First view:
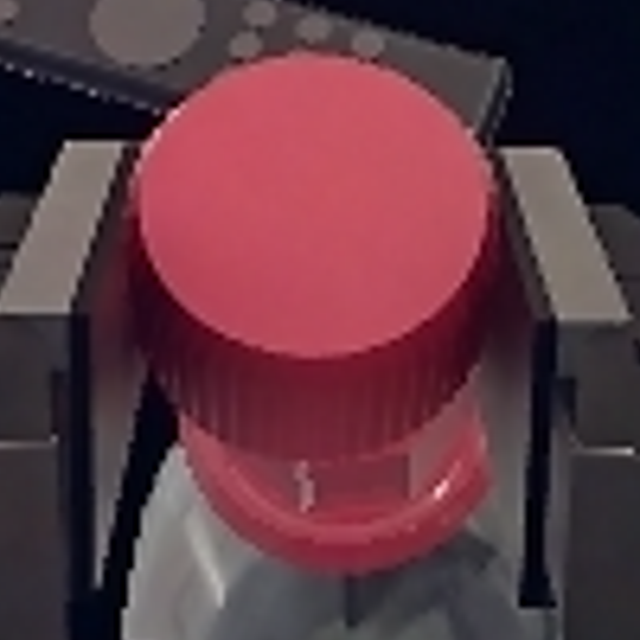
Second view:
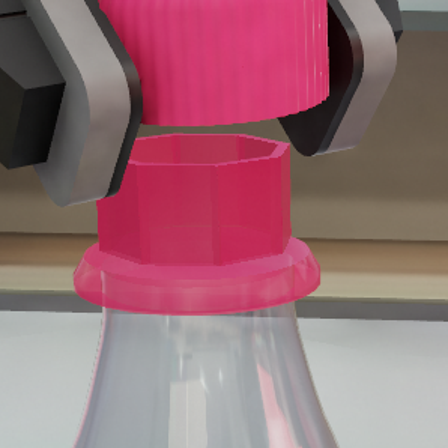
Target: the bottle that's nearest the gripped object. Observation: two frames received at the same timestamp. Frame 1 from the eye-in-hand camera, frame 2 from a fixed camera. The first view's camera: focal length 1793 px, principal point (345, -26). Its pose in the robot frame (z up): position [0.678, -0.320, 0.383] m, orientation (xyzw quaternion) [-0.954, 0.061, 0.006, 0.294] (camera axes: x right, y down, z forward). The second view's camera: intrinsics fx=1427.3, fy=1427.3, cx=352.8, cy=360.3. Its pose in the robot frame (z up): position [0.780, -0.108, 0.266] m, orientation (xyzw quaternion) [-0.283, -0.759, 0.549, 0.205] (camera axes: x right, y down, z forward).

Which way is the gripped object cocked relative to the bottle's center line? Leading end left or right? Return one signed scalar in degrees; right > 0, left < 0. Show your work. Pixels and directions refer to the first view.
Leading end at (311, 293)
10 mm back along its center line: (312, 234)
If it were straight, that would be at (303, 241)
The difference has a component of 9.8 px right
At about 12.43 px/mm, that's 9.8 / 12.43 = 0.8 mm
Its back end leans asin(0.8 / 10) = 5° that way, so its leading end points left
Final answer: -5

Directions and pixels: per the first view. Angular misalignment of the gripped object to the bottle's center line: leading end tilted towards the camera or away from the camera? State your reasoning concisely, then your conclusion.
If it were straight, the gripped object would be seen about 24° from end-on
It's seen about 28° from end-on
Its back end leans 28 - 24 = 4° away from the camera, so its leading end points towards the camera
Final answer: Towards

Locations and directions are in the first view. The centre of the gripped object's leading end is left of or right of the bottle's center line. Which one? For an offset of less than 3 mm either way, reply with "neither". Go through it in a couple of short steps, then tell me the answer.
Leading end at (311, 293), bottle at (336, 332)
Gap along the axis ≈ 6.6 mm
Pushed straight on, it lands at (315, 324)
Its miss has a component of 19.2 px left
Scale that way ≈ 11.38 px/mm
Offset = 19.2 / 11.38 = 1.7 mm
Final answer: neither

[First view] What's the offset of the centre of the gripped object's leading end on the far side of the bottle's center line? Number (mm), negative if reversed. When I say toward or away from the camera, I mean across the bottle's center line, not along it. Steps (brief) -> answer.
The first view: leading end at (311, 293), bottle at (336, 332)
The second view: leading end at (207, 96), bottle at (193, 148)
Let g be the gap along the axis, d the offset away from the first view's camera, and s the offset to the right in the first view
s ≈ -1.7 mm
In the first view it looks 3.5 mm out along the axis: 0.39 g + 0.92 d + 0.01 s = 3.5
In the second view it looks 6.5 mm out along the axis: 0.99 g - 0.14 d - 0.1 s = 6.5
Solving: g = 6.5 mm, d = 1.0 mm
Final answer: 1.0
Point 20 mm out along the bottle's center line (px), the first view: (323, 231)
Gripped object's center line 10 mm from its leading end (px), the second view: (202, 15)
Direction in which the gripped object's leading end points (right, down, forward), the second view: [0.02, 0.92, 0.40]
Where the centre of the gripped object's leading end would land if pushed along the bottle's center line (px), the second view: (209, 148)

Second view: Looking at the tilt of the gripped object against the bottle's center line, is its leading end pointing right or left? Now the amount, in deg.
Right, 2°

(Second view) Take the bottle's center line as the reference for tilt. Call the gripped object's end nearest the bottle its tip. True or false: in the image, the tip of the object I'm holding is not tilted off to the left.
True
